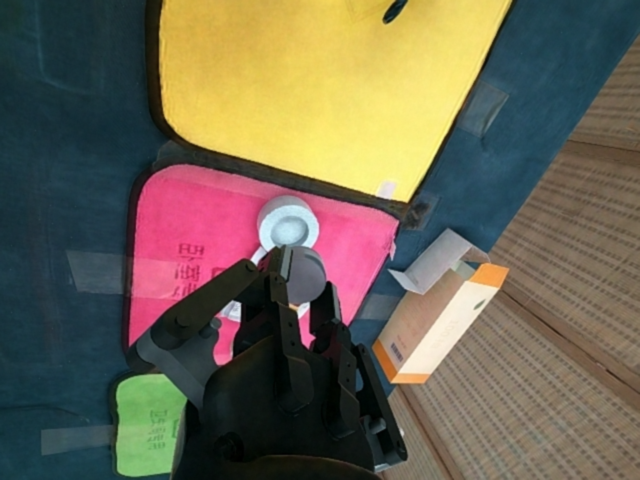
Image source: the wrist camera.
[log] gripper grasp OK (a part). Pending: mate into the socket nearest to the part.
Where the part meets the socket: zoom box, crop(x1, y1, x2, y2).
crop(230, 170, 380, 320)
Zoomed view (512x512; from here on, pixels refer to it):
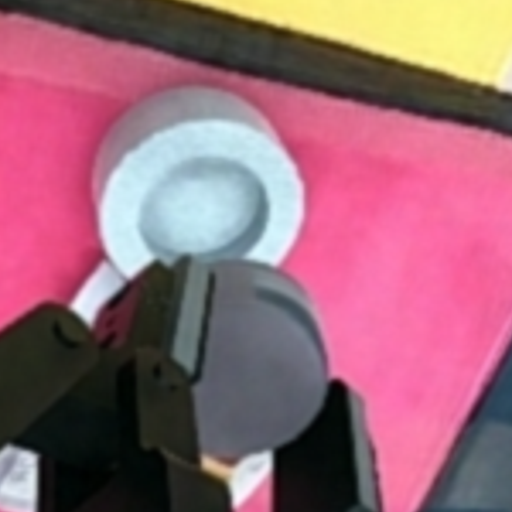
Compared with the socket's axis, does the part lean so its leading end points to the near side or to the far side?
Far side
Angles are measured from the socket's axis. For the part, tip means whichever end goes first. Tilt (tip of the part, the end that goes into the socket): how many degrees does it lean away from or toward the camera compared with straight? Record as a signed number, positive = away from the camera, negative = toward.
9°
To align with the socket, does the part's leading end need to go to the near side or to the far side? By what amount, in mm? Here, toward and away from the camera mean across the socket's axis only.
Far side, 13.1 mm
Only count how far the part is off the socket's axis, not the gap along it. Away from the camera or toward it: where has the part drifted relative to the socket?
Toward it
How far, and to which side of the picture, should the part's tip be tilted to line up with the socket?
8° to the left
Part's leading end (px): [234, 335]
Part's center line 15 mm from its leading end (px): [237, 371]
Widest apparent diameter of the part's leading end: 174 px
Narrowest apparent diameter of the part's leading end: 150 px
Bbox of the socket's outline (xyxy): [138, 156, 269, 272]
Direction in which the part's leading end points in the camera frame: [-0.11, -0.41, 0.91]
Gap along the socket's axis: 77.2 mm
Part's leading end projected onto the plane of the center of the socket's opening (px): [180, 184]
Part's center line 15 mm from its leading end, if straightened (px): [249, 376]
